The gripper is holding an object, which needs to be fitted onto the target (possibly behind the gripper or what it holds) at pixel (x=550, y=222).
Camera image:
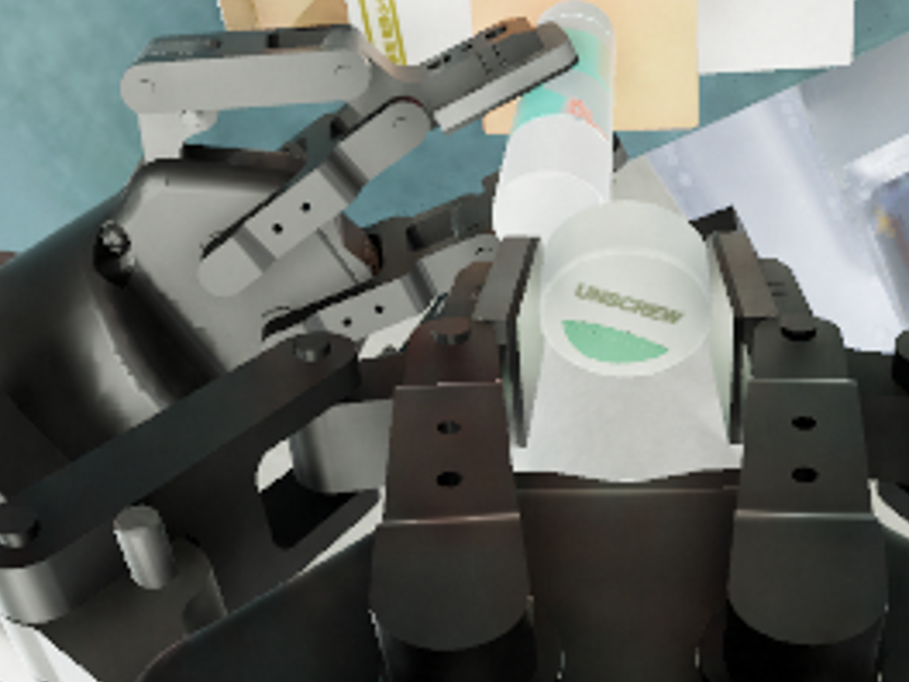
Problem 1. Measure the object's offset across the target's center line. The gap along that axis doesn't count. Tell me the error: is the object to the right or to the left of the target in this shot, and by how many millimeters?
To the right, 15.3 millimeters
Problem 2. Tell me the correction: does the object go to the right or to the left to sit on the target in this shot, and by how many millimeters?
To the left, 15.3 millimeters
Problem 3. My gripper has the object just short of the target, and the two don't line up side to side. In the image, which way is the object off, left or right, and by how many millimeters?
Right, 15.3 mm
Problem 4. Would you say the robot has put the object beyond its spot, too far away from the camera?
No
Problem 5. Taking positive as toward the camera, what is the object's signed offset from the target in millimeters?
+3.7 mm
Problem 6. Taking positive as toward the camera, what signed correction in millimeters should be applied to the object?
-3.7 mm
